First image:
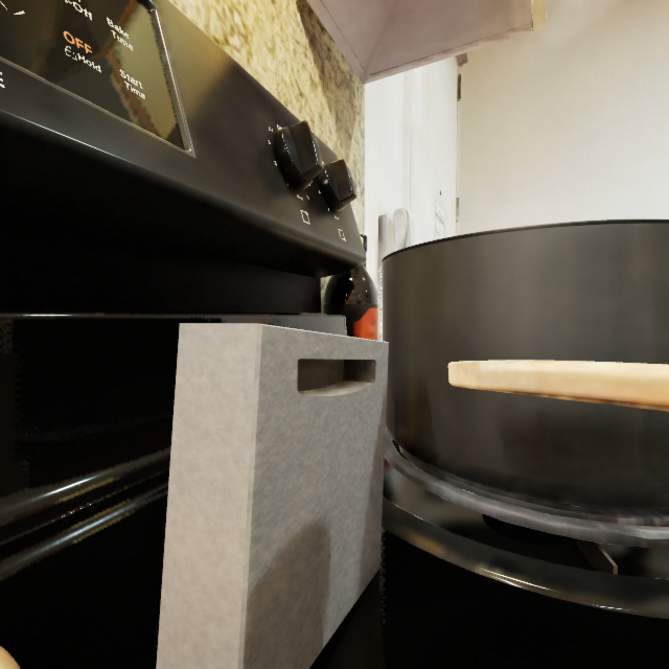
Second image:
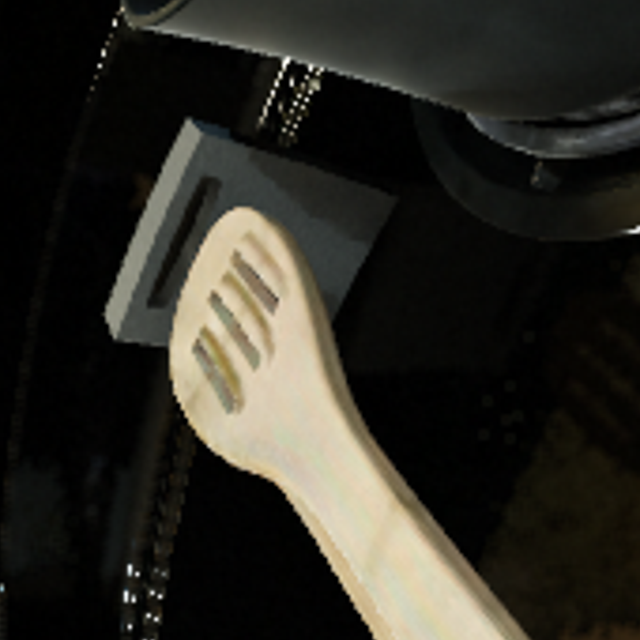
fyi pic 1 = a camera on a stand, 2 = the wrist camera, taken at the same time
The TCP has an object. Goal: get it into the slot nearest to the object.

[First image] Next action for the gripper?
Move the object 3 mm down in the image and 2 mm towards the camera. Then push it straight in.

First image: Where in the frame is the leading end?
(450, 373)

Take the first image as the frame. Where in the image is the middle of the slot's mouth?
(344, 376)

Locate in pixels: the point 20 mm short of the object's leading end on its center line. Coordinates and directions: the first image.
(545, 377)

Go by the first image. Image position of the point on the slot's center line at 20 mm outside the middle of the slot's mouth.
(417, 382)

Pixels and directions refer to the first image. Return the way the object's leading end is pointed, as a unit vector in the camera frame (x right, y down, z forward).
[-0.88, 0.00, 0.47]

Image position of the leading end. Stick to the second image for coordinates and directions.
(199, 267)

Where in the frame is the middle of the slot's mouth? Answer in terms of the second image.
(184, 244)

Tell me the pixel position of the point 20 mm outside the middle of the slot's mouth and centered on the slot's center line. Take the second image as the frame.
(199, 265)

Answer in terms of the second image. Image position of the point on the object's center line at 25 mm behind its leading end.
(219, 299)

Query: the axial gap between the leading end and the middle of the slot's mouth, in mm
28

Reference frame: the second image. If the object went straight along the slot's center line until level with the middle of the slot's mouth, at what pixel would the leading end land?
(179, 236)

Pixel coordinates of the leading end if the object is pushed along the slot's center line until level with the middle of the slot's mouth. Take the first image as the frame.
(348, 366)
